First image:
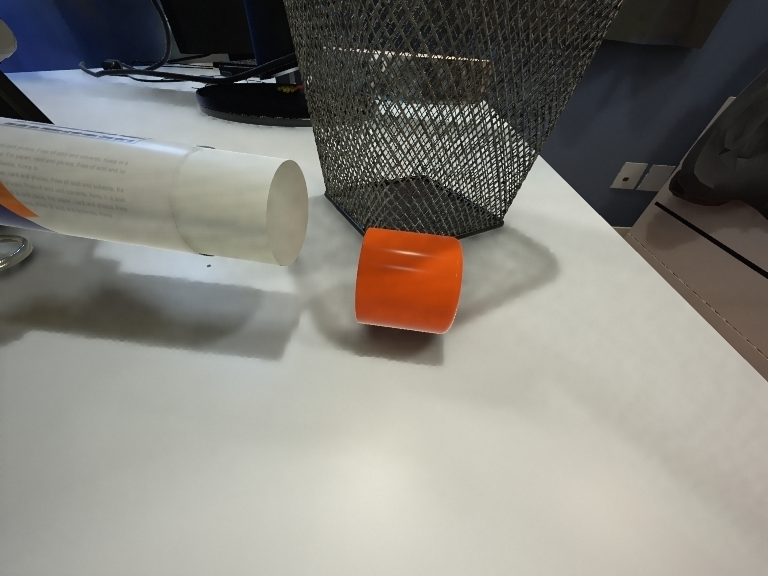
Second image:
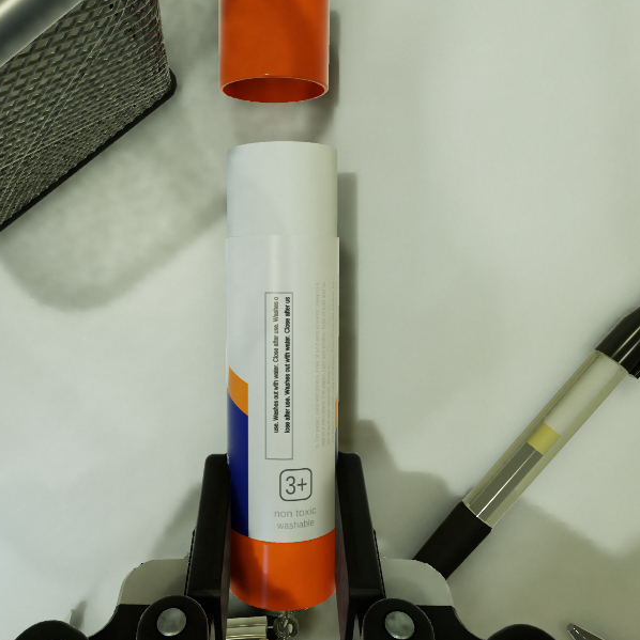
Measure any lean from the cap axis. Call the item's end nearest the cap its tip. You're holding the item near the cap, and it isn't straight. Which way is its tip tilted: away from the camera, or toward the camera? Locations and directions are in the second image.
away
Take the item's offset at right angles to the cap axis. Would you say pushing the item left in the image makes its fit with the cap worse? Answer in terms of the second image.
No
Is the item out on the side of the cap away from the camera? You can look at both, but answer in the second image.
No
